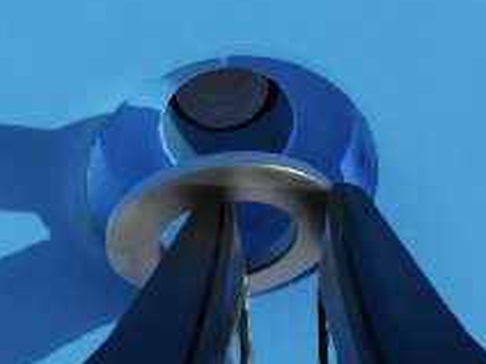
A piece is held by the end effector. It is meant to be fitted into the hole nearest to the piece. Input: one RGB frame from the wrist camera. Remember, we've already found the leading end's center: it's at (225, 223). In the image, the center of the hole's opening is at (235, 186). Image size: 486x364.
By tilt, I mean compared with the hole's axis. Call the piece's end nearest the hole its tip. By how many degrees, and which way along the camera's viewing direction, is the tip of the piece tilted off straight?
18° toward the camera
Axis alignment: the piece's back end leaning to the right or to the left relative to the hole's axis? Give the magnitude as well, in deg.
1° right
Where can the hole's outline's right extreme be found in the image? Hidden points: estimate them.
(377, 168)
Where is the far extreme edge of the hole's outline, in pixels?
(246, 297)
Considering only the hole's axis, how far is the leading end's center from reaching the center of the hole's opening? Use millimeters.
7 mm
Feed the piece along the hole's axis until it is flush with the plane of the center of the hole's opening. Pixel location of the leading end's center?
(222, 189)
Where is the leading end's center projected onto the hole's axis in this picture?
(239, 220)
